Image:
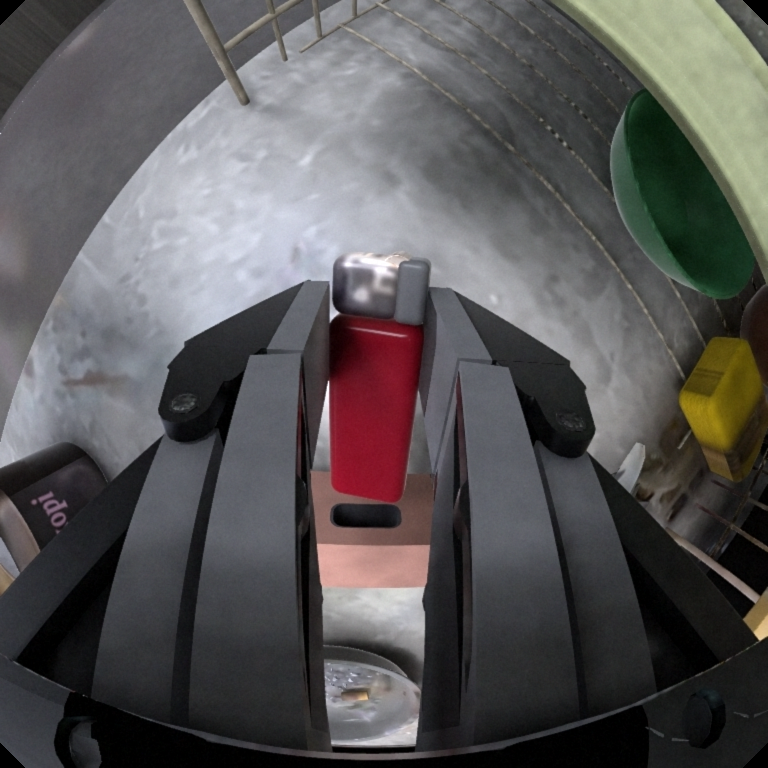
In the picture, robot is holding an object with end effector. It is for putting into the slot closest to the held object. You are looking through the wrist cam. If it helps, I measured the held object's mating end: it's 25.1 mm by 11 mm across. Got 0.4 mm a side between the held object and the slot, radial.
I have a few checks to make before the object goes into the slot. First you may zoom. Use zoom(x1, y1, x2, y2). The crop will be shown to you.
zoom(130, 160, 590, 620)
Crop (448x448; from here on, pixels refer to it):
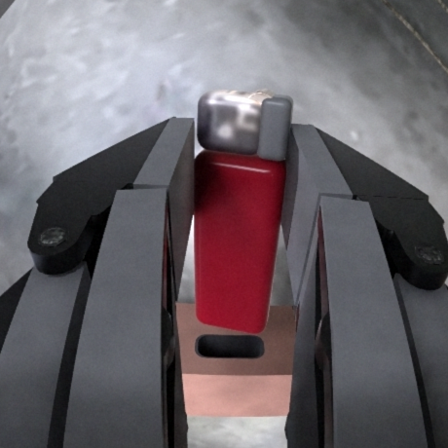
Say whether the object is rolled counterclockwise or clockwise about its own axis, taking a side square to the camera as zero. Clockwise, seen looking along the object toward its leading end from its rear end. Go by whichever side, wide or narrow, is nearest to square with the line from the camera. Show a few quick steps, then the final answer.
Across its leading end, its midline runs from (200, 316) to (263, 329)
Square to the camera, that would run from (198, 320) to (263, 325)
So it's rolled about 11° clockwise
=> clockwise
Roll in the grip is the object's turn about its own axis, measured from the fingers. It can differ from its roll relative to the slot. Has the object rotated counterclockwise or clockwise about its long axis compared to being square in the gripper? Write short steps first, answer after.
Across its leading end, its midline runs from (200, 316) to (263, 329)
Square in the fingers, that would run from (198, 321) to (263, 324)
So it's rolled about 13° clockwise
=> clockwise
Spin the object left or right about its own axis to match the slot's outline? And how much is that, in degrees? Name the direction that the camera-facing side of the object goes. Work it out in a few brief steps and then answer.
Across its leading end, its midline runs from (200, 316) to (263, 329)
Matched to the slot, that would run from (198, 321) to (263, 323)
So it's rolled about 14° left
=> right, 14°
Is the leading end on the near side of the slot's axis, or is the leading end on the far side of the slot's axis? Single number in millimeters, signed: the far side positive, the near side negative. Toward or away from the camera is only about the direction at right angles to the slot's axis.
-6.4
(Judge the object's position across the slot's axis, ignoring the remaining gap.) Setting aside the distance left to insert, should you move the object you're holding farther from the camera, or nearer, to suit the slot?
Farther
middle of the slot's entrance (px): (229, 346)
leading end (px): (231, 323)
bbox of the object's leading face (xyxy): [198, 309, 263, 336]
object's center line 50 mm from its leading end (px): (239, 194)
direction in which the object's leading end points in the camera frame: [-0.07, 0.87, 0.48]
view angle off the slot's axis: 40°
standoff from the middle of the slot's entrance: 20.7 mm
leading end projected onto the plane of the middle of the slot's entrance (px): (229, 358)
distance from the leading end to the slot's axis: 6.4 mm
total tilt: 1°
